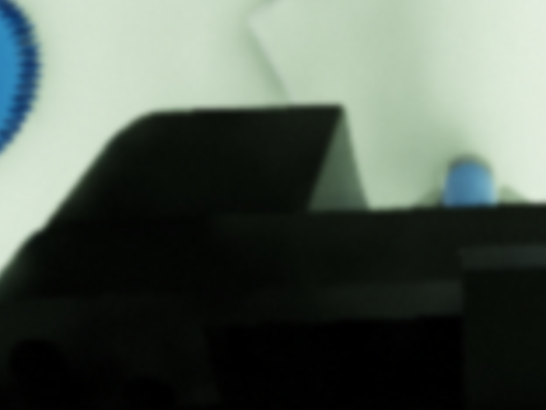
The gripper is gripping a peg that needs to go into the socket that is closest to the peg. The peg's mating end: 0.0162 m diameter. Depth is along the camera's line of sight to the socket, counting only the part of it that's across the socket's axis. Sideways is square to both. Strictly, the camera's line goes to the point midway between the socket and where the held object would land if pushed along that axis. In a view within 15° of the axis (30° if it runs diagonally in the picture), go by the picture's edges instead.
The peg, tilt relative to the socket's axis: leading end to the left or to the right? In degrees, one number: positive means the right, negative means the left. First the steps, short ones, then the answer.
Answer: Leading end at (469, 190)
10 mm back along its center line: (469, 203)
If it were straight, that would be at (474, 202)
The difference has a component of 4.7 px to the left
At about 3.6 px/mm, that's 4.7 / 3.6 = 1.3 mm
Its rear end leans asin(1.3 / 10) = 7° that way, so its leading end points to the right
Answer: 7
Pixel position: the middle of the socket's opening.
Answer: (468, 182)
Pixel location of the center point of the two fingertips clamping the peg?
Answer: (467, 202)
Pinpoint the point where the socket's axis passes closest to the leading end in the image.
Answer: (471, 188)
